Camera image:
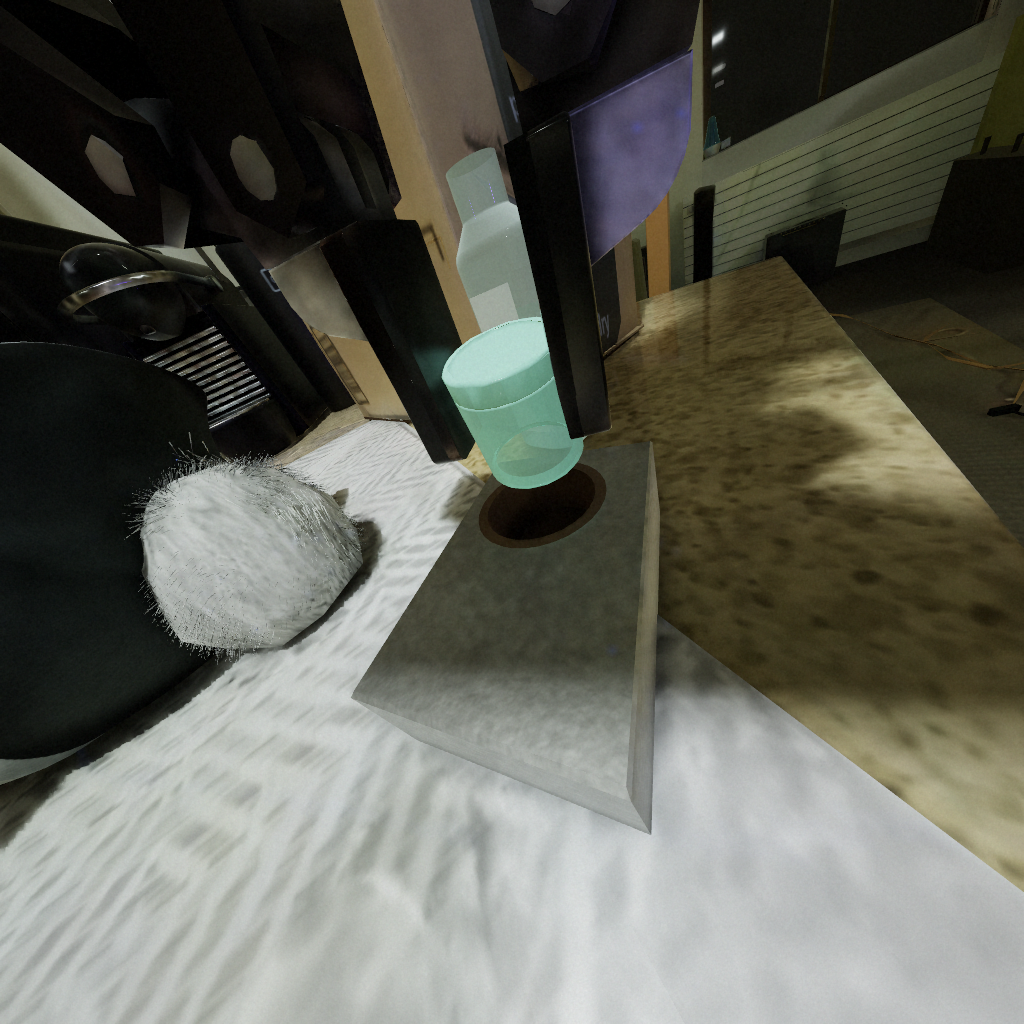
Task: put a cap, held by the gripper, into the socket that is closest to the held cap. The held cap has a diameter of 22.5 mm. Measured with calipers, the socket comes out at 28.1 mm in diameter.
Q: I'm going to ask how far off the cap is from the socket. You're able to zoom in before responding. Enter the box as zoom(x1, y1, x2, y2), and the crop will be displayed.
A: zoom(380, 270, 710, 600)
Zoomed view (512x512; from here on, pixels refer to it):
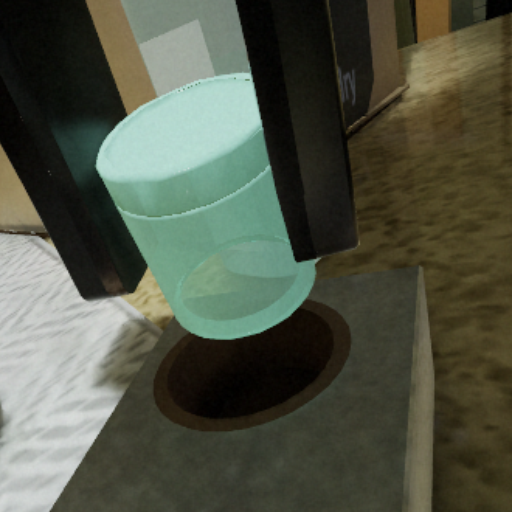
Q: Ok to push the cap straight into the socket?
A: Not yet. Swing the cap's back end 12.2° away from the camera, pivoting on its lower end. Move the cap 3.2 mm left and 2.0 mm toward the camera. Then push it straight in.
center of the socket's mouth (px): (246, 356)
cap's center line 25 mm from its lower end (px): (183, 126)
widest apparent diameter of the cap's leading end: 149 px
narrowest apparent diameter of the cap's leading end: 93 px
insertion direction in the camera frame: [0.35, 0.74, 0.57]
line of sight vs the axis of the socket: 55.4°
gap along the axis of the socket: 11.3 mm
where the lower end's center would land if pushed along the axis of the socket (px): (262, 342)
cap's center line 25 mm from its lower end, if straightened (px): (180, 113)
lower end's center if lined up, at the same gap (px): (224, 298)
